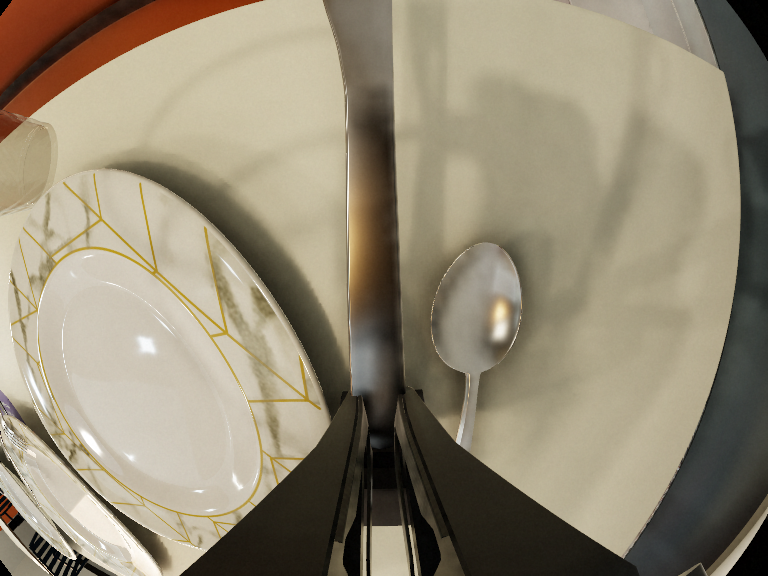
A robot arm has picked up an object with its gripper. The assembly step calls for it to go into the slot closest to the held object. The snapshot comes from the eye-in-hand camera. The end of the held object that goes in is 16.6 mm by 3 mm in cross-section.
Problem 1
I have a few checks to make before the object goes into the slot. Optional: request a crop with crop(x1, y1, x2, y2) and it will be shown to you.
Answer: crop(240, 270, 470, 500)
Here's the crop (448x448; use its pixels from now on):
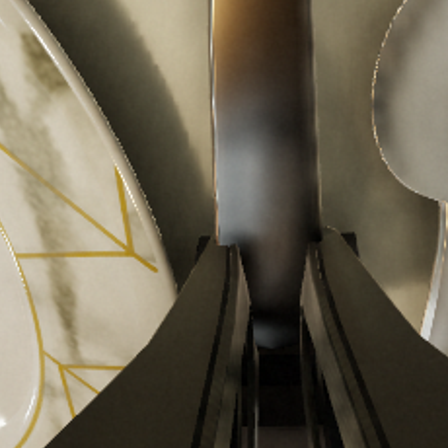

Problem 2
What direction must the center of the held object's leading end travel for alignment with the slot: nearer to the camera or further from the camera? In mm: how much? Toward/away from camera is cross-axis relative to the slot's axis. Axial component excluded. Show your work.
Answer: Leading end at [274, 342], slot at [285, 369]
Gap along the axis ≈ 3.1 mm
Pushed straight in, it lands at [275, 355]
Its miss has a component of 14.6 px further from the camera
Scale that way ≈ 3.77 px/mm
Offset = 14.6 / 3.77 = 3.9 mm
So: Nearer, 3.9 mm

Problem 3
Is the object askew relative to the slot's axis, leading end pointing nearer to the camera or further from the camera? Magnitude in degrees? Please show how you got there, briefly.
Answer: If it were straight, the object would be seen about 49° from end-on
It's seen about 37° from end-on
Its tail end leans 49 - 37 = 12° nearer to the camera, so its leading end points further from the camera
So: Further, 12°

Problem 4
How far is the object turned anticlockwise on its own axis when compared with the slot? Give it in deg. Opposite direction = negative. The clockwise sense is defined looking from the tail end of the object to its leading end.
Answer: 3

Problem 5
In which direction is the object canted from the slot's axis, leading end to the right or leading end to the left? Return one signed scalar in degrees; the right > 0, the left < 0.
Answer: 0

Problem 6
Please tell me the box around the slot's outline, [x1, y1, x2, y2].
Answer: [219, 351, 351, 386]

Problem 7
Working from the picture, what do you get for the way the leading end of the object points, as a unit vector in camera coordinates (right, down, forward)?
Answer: [0.03, 0.91, 0.42]

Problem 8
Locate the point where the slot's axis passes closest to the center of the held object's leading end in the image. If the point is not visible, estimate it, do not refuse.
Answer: [285, 356]

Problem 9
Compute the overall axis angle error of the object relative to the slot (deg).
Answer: 11°
